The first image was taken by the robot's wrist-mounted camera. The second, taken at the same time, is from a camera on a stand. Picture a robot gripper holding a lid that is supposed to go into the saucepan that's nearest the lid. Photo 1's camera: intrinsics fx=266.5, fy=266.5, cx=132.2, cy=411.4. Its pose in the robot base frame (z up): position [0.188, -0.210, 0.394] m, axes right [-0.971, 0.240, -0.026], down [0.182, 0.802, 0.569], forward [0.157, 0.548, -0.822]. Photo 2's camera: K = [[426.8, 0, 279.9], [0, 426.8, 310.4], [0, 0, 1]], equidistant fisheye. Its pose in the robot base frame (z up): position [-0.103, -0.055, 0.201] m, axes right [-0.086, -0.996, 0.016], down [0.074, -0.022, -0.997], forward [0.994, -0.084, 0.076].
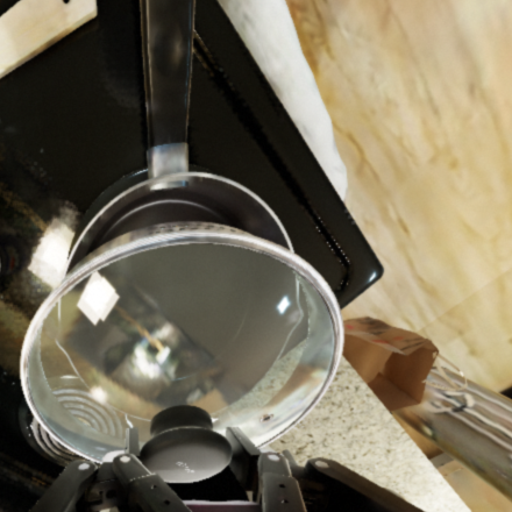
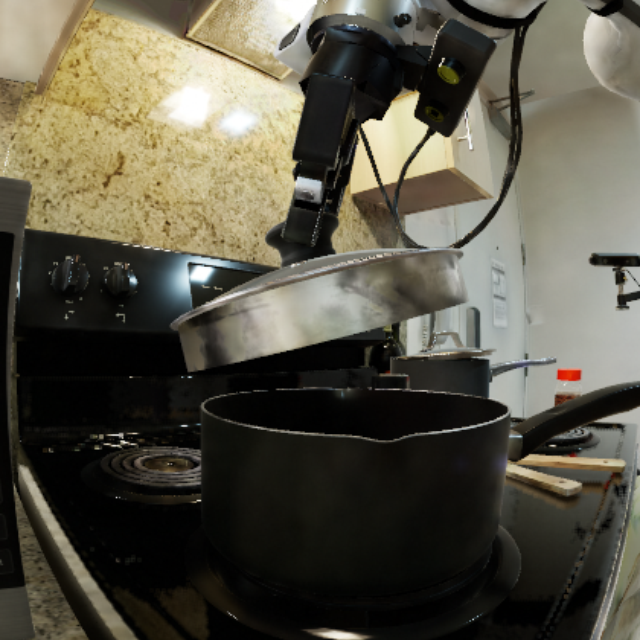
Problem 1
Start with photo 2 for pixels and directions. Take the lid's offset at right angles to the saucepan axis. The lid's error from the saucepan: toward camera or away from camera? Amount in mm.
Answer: Away from camera, 7 mm.
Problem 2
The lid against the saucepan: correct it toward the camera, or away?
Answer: toward the camera
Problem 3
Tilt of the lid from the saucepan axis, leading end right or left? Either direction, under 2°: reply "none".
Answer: Right
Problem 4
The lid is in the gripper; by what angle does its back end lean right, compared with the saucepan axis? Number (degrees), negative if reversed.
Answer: -14
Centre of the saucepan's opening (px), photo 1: (174, 327)
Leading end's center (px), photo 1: (169, 371)
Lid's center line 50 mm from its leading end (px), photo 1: (177, 421)
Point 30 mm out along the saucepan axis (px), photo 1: (178, 339)
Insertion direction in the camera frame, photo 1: [0.03, -0.57, 0.82]
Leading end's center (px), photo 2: (329, 338)
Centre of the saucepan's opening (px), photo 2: (357, 405)
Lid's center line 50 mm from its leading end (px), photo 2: (311, 268)
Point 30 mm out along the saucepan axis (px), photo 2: (358, 361)
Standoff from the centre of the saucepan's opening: 46 mm
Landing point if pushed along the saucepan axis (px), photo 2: (328, 403)
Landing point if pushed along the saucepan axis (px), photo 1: (165, 349)
